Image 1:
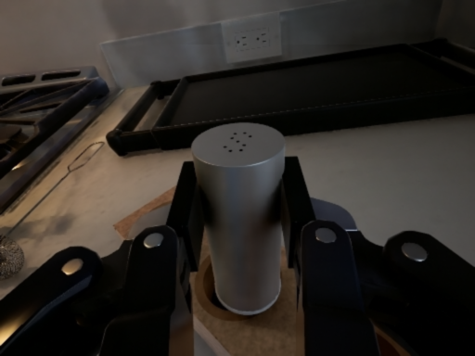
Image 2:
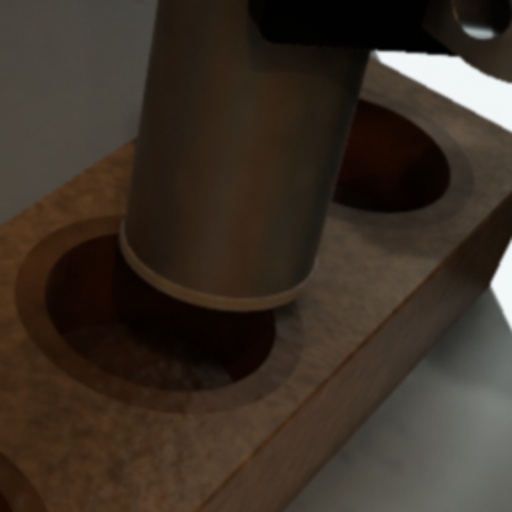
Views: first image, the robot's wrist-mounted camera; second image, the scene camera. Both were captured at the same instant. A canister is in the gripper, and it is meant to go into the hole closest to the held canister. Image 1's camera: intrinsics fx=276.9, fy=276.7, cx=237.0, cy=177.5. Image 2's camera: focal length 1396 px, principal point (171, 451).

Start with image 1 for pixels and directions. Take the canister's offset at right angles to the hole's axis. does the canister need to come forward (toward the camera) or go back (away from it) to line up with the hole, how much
back, 10 mm

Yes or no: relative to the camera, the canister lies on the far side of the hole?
No

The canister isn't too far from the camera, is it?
No, it isn't.

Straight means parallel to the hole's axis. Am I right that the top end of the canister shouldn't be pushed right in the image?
Yes

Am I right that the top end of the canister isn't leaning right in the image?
No

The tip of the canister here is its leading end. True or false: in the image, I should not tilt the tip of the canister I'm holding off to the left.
True

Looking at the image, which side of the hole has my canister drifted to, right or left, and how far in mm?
Right, 4 mm

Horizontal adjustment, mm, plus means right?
-4 mm
